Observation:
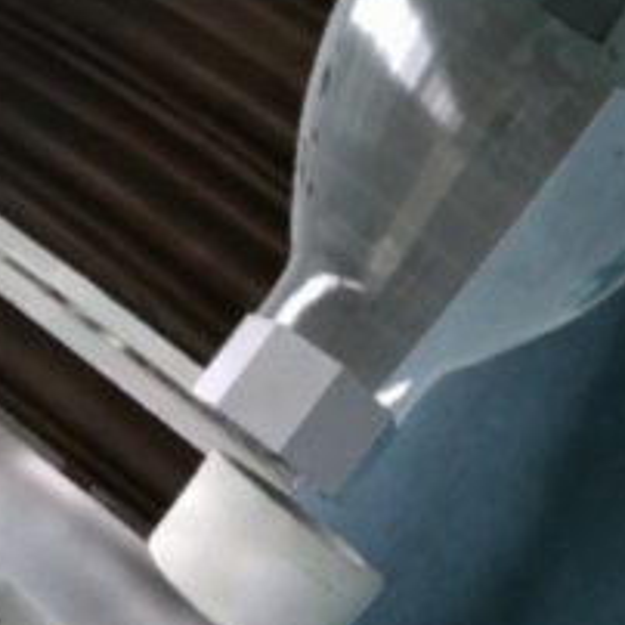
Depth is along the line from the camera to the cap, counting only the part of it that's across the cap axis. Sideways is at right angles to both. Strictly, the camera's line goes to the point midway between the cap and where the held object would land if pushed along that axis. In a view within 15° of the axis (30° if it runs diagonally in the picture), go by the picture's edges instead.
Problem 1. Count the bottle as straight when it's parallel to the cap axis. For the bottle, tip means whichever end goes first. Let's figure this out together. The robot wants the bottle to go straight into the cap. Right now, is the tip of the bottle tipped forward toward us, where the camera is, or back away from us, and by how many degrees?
Forward toward us, 4 degrees.
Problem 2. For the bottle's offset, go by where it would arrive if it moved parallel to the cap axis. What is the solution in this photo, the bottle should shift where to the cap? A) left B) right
B
